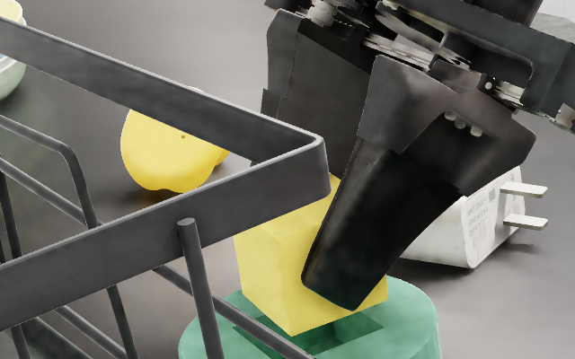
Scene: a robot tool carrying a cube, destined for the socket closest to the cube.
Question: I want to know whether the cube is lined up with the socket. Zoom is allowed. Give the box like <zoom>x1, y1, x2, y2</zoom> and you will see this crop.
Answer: <zoom>160, 59, 460, 359</zoom>
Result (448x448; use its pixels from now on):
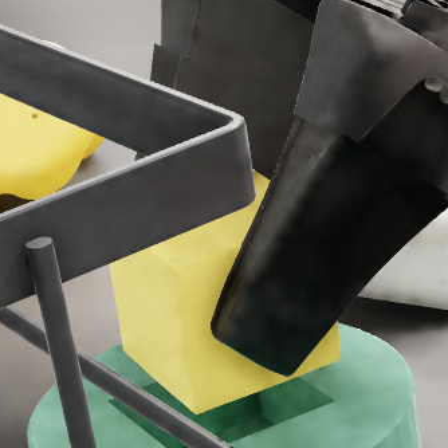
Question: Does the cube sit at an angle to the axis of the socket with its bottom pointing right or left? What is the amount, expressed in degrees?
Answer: 0°
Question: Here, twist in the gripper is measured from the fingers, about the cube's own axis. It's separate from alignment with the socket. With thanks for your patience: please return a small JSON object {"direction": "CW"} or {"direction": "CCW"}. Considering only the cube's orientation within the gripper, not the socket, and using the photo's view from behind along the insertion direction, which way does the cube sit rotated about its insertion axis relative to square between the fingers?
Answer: {"direction": "CW"}
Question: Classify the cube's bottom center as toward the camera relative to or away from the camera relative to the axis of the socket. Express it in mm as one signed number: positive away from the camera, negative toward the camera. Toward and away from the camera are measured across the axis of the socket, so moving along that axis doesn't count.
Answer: 4.7
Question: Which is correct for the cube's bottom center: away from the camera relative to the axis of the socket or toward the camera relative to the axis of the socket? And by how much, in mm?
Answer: Away, 4.7 mm
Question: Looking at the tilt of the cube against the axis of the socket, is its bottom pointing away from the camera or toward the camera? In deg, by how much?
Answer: Away, 3°
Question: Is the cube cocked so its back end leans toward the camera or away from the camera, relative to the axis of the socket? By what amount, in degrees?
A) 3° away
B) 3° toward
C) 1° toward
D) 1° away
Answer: B
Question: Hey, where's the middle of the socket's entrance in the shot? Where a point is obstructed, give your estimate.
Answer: (219, 400)
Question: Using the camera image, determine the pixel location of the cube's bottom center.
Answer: (231, 356)
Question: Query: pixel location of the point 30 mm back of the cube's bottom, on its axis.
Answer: (212, 229)
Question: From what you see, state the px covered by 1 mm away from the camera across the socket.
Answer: 2.2
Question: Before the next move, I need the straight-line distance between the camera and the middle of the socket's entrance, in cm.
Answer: 47.6 cm
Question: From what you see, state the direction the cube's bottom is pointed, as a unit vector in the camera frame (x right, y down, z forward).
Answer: [0.13, 0.90, 0.42]
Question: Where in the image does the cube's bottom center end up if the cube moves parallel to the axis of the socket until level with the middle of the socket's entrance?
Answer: (236, 387)
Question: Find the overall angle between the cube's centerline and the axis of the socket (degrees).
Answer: 3°
